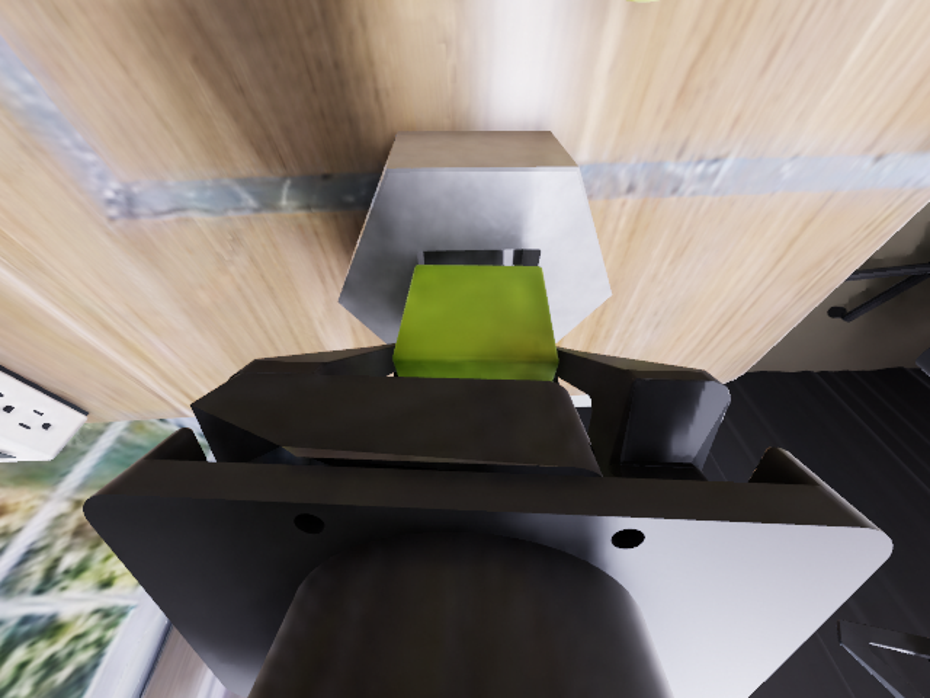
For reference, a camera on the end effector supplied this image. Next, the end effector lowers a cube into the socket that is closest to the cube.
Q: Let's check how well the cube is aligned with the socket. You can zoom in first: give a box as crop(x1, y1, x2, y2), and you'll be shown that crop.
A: crop(380, 200, 610, 430)
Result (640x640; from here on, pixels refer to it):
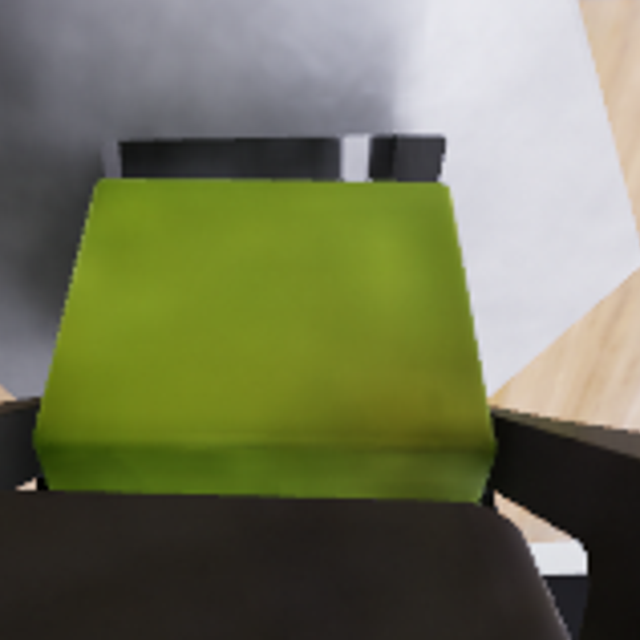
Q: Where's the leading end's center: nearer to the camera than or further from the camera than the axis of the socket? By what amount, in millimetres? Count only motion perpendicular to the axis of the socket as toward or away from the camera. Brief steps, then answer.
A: Leading end at (270, 305), socket at (269, 273)
Gap along the axis ≈ 8.7 mm
Pushed straight in, it lands at (266, 275)
Its miss has a component of 1.1 px further from the camera
Scale that way ≈ 4.06 px/mm
Offset = 1.1 / 4.06 = 0.3 mm
Final answer: Further, 0.3 mm
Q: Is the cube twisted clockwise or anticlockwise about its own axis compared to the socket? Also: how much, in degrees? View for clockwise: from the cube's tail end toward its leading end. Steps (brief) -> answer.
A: Across its leading end, its midline runs from (117, 302) to (425, 308)
Matched to the socket, that would run from (116, 299) to (424, 312)
So it's rolled about 2° anticlockwise
Final answer: Anticlockwise, 2°
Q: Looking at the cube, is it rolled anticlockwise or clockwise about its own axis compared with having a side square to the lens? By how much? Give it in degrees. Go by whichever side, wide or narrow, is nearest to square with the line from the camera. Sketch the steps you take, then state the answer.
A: Across its leading end, its midline runs from (117, 302) to (425, 308)
Square to the camera, that would run from (117, 301) to (425, 310)
So it's rolled about 1° anticlockwise
Final answer: Anticlockwise, 1°
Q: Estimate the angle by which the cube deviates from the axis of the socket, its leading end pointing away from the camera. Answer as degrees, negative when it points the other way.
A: -1
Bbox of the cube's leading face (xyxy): [95, 173, 452, 407]
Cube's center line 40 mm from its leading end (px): (263, 485)
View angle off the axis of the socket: 40°
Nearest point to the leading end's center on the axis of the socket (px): (273, 304)
